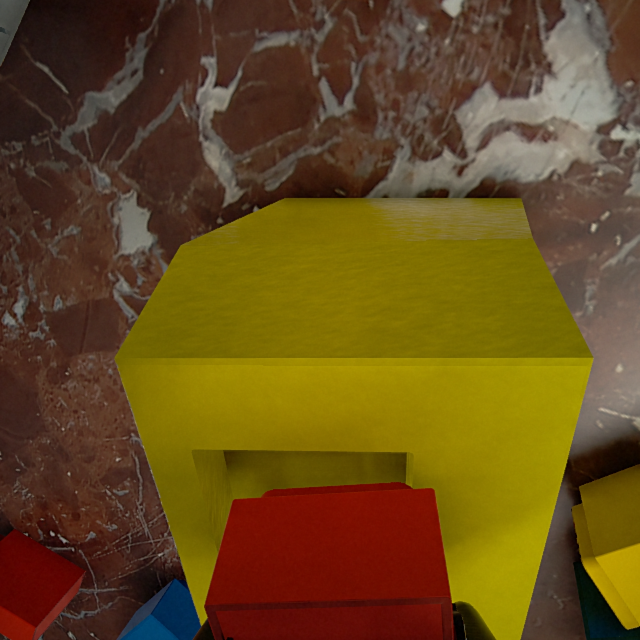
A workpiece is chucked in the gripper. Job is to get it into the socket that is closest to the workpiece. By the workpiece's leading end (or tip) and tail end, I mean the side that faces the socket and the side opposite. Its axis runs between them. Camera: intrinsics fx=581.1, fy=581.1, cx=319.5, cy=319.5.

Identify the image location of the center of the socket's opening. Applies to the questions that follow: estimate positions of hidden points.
(311, 548)
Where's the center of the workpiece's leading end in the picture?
(349, 572)
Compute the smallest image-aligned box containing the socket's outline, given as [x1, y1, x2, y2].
[190, 449, 413, 627]
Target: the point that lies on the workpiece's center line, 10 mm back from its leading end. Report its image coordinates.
(347, 623)
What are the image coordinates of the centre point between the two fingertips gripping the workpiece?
(350, 633)
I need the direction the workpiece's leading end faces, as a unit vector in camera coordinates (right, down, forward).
[0.06, -0.46, 0.89]
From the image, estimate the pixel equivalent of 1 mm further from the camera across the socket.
3.2
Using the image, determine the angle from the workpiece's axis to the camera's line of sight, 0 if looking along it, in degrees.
51 degrees
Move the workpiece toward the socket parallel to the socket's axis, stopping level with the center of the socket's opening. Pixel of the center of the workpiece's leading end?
(349, 550)
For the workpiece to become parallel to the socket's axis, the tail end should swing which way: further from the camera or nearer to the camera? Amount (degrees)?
Further, 7 degrees
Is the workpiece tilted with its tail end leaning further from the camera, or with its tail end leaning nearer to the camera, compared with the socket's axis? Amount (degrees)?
Nearer, 7 degrees
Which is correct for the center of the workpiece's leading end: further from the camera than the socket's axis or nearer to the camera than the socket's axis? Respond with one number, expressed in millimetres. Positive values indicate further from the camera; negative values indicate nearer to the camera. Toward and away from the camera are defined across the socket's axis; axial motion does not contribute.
-0.3
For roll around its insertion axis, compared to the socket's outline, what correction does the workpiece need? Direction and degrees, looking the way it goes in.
Clockwise 5°
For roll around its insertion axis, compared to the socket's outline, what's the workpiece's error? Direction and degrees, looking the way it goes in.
Counterclockwise 5°
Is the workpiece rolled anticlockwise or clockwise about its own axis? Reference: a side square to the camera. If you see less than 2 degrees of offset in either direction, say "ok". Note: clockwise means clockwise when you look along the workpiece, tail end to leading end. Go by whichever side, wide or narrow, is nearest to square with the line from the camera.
Anticlockwise
